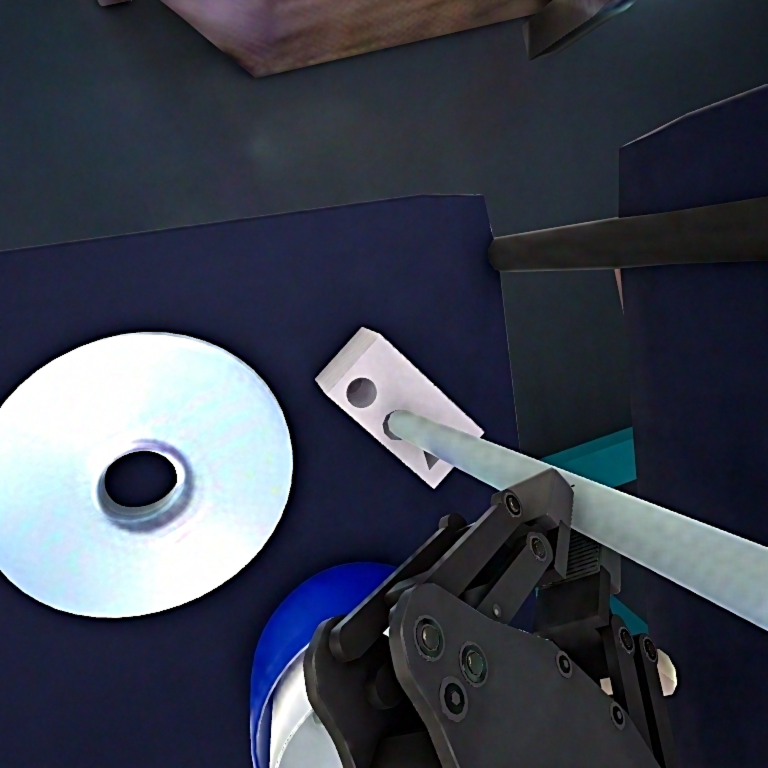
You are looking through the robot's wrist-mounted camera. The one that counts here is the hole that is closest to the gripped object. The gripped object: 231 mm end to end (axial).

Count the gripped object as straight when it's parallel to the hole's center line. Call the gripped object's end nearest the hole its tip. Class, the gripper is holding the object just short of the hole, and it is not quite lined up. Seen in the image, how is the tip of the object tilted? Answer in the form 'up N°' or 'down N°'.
down 4°
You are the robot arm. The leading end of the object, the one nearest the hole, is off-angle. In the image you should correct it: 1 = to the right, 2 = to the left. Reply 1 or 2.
1
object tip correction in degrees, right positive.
4
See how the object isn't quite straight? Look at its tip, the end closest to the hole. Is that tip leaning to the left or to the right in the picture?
Left
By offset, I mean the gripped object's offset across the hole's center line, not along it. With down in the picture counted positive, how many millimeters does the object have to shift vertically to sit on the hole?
2.7 mm
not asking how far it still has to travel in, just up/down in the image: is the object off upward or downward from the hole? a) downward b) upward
b
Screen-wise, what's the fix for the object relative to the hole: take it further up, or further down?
Take it further down on the screen.
